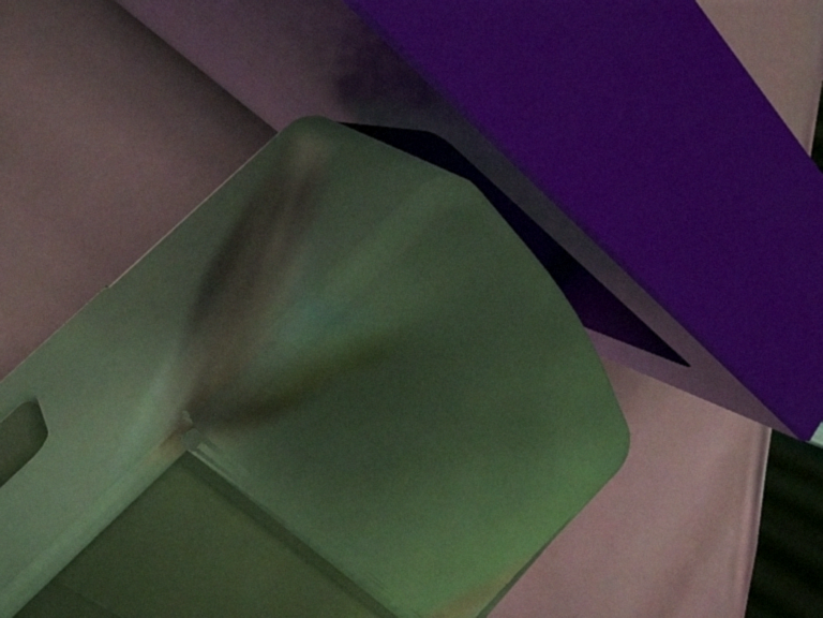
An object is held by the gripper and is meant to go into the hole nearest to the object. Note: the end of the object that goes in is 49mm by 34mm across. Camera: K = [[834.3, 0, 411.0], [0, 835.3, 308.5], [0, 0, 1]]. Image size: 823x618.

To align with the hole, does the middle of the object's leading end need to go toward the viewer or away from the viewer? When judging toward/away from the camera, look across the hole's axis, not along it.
away

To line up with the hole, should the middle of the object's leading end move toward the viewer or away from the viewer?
away

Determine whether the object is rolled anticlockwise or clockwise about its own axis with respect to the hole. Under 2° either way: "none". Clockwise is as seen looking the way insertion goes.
clockwise

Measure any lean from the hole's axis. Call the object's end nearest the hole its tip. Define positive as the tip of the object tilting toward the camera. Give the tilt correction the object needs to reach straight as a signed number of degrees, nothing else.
3.8

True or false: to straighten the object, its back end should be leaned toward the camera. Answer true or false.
false

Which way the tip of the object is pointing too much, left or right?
It points too much to the right.

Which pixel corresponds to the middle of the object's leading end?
(492,264)

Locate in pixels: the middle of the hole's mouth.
(498,242)

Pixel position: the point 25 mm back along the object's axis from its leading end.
(344,409)

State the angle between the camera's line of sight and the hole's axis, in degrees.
78.4

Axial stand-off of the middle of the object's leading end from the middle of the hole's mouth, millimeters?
5.0 mm

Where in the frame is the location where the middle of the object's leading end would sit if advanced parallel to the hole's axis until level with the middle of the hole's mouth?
(515,230)

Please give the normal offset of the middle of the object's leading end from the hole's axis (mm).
11.3
